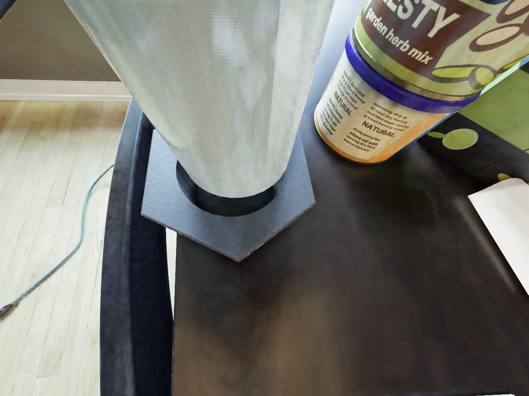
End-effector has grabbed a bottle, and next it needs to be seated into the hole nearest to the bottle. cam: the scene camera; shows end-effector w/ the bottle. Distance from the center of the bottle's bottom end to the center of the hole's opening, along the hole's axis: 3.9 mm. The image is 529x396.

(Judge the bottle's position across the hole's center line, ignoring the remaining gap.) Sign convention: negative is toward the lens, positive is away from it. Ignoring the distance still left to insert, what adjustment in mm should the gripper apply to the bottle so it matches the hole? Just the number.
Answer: -6
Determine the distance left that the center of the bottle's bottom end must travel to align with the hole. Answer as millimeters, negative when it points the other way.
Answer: 3
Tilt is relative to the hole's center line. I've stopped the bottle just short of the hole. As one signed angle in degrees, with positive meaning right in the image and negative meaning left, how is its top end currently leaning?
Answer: -5°
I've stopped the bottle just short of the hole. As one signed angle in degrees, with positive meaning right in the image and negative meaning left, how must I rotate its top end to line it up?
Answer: 5°
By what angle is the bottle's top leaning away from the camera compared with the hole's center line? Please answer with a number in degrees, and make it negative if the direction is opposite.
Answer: 2
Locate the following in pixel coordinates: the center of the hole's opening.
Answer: (232, 165)
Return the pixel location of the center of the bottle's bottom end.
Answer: (237, 149)
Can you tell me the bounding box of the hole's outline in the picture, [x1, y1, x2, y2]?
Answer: [176, 123, 284, 216]
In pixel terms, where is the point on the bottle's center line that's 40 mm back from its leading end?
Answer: (220, 47)
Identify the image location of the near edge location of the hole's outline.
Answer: (235, 216)
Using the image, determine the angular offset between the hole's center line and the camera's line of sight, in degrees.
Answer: 32°
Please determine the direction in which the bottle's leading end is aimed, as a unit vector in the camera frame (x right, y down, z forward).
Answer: [-0.04, 0.39, 0.92]
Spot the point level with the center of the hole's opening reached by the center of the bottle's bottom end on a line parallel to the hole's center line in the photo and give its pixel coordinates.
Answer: (237, 154)
